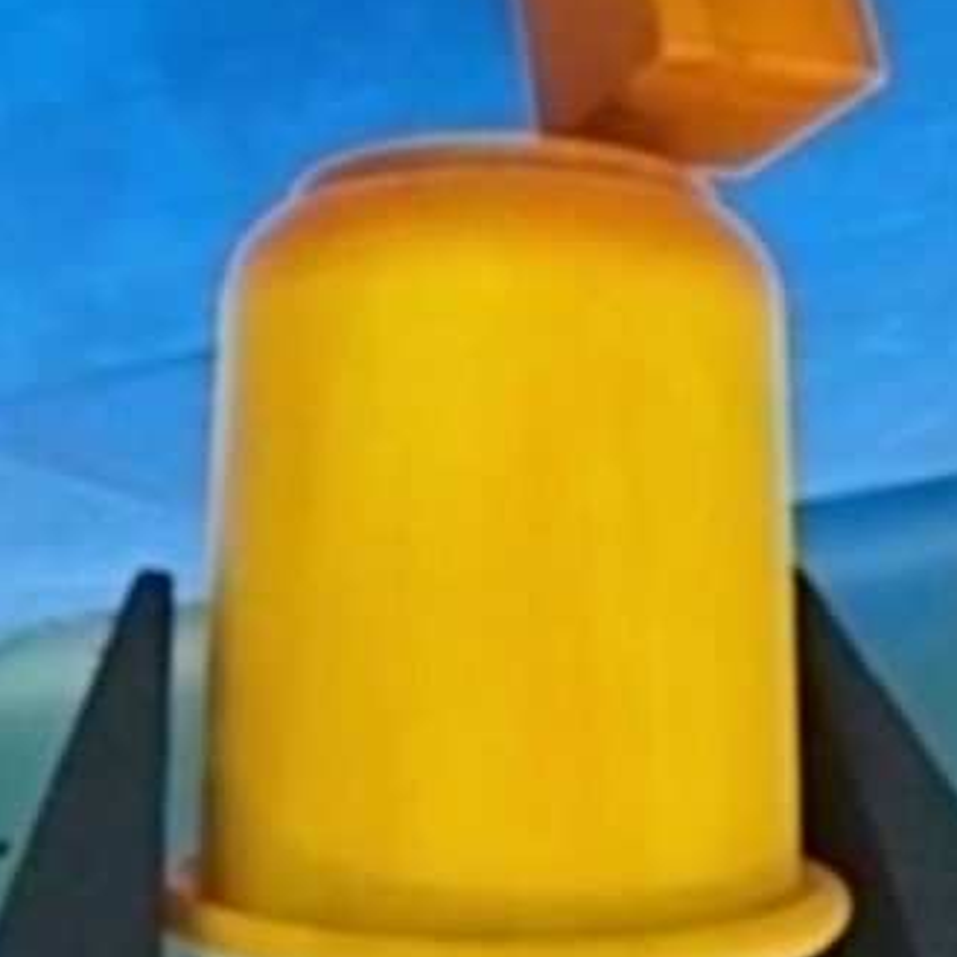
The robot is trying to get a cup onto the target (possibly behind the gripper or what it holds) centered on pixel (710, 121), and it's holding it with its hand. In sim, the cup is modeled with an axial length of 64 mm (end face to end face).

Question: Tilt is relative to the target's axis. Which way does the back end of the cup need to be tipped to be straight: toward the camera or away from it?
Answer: The back end needs to be tipped toward the camera.
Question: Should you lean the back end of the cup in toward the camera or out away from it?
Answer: toward
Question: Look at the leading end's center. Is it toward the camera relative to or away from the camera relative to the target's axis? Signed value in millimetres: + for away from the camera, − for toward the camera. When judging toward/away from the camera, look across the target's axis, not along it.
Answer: -7
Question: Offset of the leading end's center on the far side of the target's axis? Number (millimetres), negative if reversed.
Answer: -7
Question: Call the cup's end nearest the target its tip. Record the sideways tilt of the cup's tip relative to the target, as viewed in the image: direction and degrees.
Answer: Right, 9.0°
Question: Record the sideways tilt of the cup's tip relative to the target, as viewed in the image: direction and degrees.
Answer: Right, 9.0°
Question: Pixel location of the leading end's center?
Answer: (503, 202)
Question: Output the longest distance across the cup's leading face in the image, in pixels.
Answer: 423 px
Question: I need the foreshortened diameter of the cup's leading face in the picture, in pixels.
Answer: 118 px
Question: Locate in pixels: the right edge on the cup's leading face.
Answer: (715, 198)
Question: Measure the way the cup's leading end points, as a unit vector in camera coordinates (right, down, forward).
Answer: [0.01, -0.98, 0.17]
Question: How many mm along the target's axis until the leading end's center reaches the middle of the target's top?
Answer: 7 mm
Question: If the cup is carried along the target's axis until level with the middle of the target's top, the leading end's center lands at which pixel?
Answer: (493, 130)
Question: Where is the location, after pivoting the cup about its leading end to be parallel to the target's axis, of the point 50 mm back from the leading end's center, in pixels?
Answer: (585, 761)
